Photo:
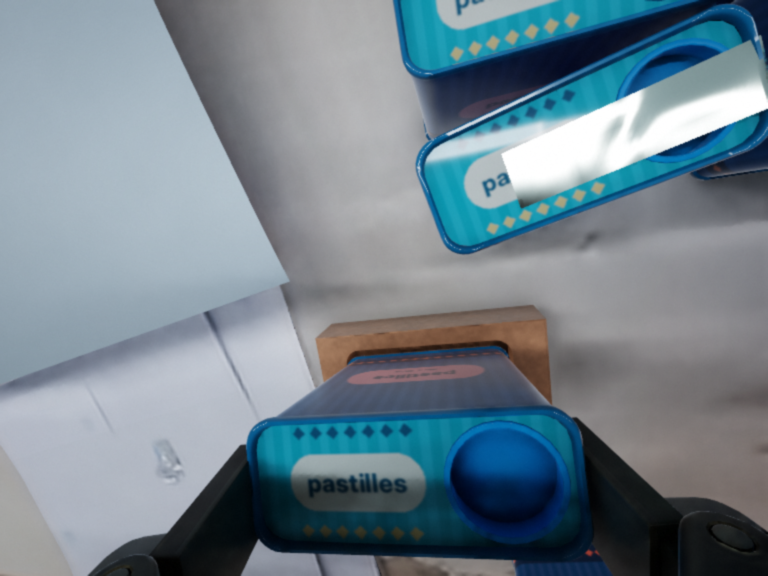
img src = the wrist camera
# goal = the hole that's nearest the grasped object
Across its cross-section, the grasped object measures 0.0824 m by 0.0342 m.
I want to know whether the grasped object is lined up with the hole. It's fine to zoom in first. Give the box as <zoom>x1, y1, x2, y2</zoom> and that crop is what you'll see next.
<zoom>230, 196, 610, 576</zoom>
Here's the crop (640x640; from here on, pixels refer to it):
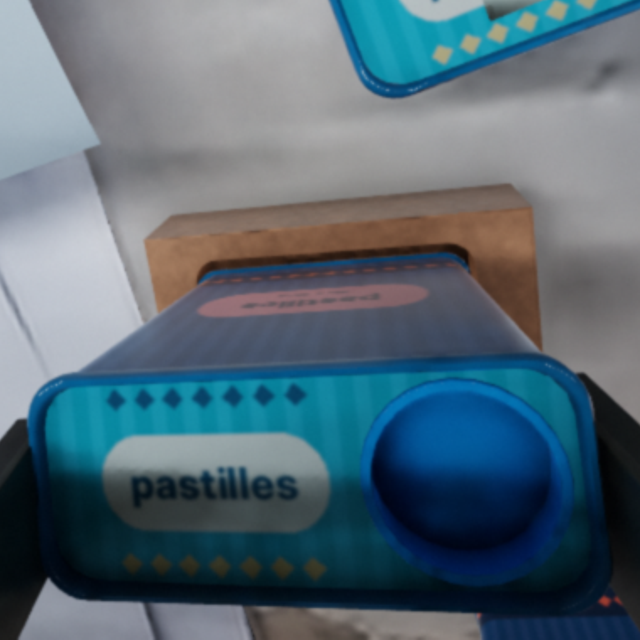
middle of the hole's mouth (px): (333, 310)
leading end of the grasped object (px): (332, 317)
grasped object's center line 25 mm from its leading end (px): (325, 342)
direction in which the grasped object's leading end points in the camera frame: [0.19, 0.02, 0.98]
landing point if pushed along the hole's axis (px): (333, 307)
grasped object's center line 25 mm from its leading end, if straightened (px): (325, 362)
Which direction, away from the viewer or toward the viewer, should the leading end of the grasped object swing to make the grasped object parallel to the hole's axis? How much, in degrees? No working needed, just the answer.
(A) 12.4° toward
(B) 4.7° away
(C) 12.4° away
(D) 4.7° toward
A
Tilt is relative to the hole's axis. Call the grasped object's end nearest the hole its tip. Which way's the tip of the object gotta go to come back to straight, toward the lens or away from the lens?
Toward
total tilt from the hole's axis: 12.5°
